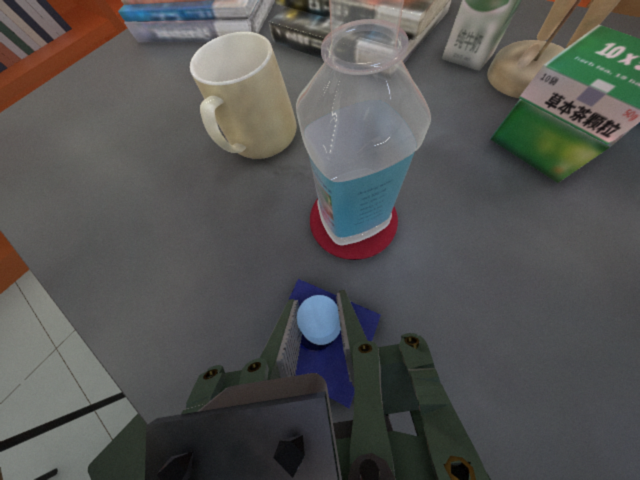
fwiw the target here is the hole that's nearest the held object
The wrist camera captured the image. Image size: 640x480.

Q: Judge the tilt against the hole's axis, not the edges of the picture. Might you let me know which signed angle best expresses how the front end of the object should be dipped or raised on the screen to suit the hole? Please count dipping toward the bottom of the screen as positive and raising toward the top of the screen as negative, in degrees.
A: -13.9°

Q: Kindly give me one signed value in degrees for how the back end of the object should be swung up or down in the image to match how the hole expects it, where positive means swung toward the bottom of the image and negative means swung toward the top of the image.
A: +13.9°

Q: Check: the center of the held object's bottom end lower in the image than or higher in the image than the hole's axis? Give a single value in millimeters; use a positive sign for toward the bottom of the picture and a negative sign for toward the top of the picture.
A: -2.4

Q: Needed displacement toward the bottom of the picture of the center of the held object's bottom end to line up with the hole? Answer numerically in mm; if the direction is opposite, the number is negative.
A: 2.4
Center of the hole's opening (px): [314, 326]
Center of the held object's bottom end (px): [321, 322]
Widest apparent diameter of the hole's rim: 50 px
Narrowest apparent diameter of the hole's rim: 46 px
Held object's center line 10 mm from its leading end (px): [319, 318]
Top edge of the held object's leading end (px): [322, 302]

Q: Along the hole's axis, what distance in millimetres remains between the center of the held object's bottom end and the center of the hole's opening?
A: Hard to tell from nearly end-on: roughly 2 to 22 mm. A side view would help.
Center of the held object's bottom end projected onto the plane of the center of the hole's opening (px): [322, 322]
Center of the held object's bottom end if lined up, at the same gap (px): [313, 326]
